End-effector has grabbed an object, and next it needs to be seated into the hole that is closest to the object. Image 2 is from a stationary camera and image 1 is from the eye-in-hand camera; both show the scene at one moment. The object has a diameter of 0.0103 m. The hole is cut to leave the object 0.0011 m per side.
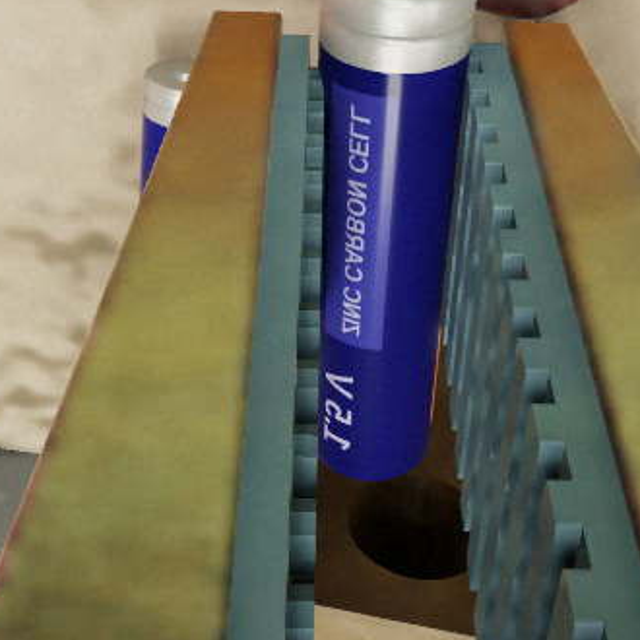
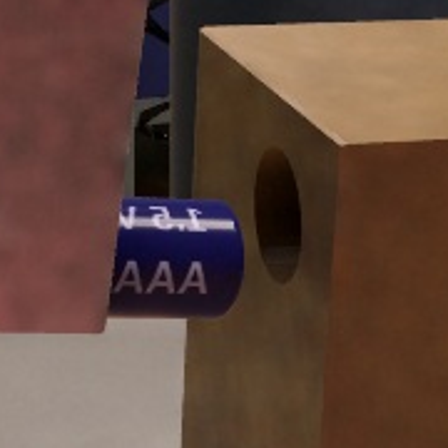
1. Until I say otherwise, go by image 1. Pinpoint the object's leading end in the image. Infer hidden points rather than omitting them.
(370, 439)
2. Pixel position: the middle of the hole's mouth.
(417, 524)
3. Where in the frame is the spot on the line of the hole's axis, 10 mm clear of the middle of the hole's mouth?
(436, 436)
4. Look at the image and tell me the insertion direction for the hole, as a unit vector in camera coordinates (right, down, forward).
[-0.14, 0.87, 0.47]
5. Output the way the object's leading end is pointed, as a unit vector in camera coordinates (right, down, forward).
[-0.05, 0.83, 0.56]
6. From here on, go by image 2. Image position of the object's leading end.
(222, 259)
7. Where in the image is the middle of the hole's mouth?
(276, 215)
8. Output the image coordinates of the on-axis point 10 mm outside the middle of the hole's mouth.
(171, 221)
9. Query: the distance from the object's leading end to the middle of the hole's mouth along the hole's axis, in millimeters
7
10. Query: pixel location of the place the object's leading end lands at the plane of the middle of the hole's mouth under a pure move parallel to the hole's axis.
(296, 254)
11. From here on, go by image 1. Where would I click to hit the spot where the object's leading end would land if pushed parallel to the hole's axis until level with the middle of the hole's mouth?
(359, 498)
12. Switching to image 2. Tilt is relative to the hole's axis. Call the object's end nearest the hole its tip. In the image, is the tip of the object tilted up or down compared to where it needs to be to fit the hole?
down
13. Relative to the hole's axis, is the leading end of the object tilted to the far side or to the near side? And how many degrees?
7 deg to the far side
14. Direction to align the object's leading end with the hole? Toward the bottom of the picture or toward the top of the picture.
up
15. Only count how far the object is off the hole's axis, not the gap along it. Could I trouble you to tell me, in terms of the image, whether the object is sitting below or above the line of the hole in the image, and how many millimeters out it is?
Below, 4 mm
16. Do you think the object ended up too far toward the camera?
Yes
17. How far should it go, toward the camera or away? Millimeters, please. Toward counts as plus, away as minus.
-4 mm
